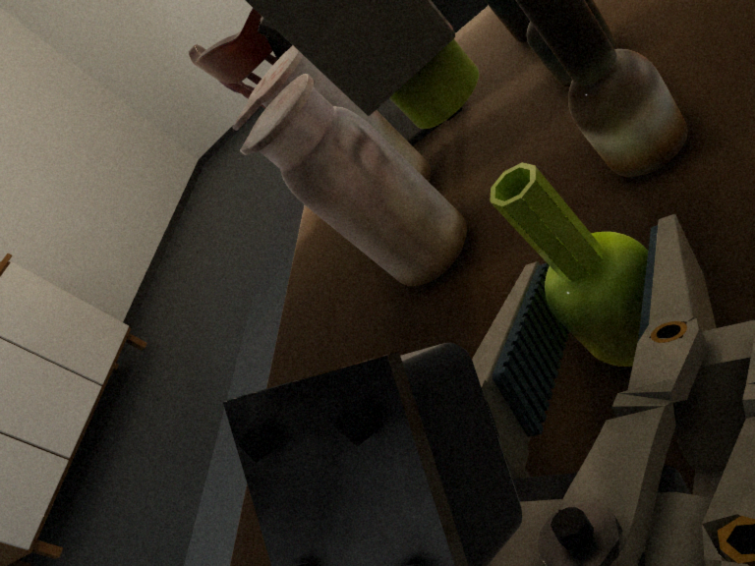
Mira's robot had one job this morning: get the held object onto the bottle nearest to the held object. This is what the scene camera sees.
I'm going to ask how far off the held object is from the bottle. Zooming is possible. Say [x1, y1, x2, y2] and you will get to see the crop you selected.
[350, 0, 600, 250]
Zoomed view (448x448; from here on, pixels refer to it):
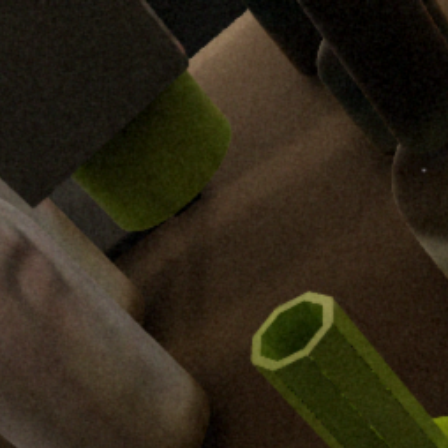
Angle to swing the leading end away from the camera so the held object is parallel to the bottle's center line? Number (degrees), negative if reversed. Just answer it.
1
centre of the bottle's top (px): [290, 330]
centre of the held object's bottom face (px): [176, 178]
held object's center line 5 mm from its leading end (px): [148, 147]
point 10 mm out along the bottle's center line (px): [245, 280]
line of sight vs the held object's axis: 68°
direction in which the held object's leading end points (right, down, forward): [0.69, 0.54, 0.49]
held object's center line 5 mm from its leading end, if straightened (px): [148, 147]
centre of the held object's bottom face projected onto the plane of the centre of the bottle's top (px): [302, 321]
